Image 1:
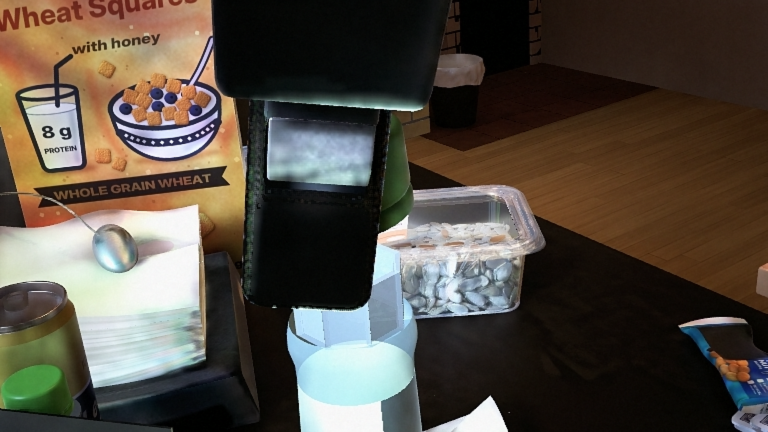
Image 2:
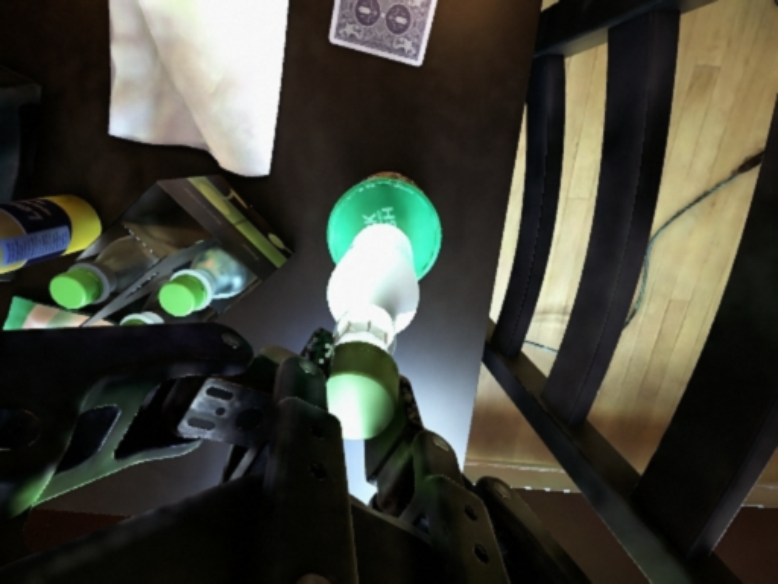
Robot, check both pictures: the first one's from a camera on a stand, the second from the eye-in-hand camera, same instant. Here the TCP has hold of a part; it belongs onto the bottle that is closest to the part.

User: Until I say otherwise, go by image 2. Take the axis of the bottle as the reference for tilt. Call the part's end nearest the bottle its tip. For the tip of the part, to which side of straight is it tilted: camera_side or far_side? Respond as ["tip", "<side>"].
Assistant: ["tip", "camera_side"]
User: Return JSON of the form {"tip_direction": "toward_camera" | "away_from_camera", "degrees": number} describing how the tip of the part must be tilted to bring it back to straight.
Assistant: {"tip_direction": "away_from_camera", "degrees": 5}
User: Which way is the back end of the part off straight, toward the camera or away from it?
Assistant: Away from the camera, by 5°.
